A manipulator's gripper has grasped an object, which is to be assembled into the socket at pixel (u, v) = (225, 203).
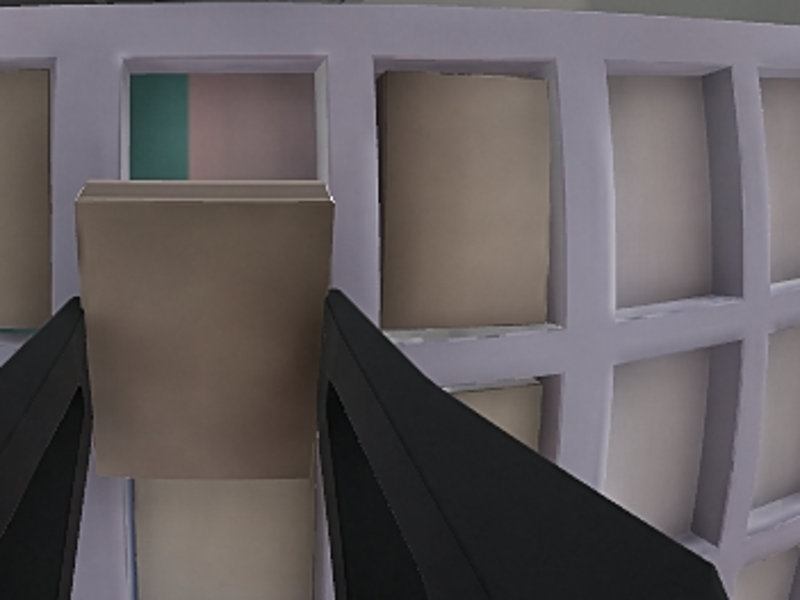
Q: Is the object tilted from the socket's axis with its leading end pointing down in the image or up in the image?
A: Up
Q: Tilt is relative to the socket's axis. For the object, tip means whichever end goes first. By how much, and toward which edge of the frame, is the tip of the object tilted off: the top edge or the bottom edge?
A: 21.2° toward the top edge
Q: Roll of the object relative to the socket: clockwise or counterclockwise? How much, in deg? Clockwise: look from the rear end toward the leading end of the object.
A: Clockwise, 0.6 degrees
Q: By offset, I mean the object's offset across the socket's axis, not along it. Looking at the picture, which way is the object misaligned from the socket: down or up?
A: Down
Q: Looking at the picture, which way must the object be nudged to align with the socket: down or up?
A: Up
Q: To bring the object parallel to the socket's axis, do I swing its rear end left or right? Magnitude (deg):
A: Right, 0.5 degrees
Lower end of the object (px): [204, 327]
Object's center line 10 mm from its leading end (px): [204, 358]
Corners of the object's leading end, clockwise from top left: [85, 178], [325, 179], [305, 444], [103, 443]
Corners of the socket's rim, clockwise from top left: [120, 58], [326, 57], [331, 348], [120, 350]
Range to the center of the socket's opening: 13.4 cm
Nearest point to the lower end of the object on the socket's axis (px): [227, 202]
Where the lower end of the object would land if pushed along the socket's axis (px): [205, 315]
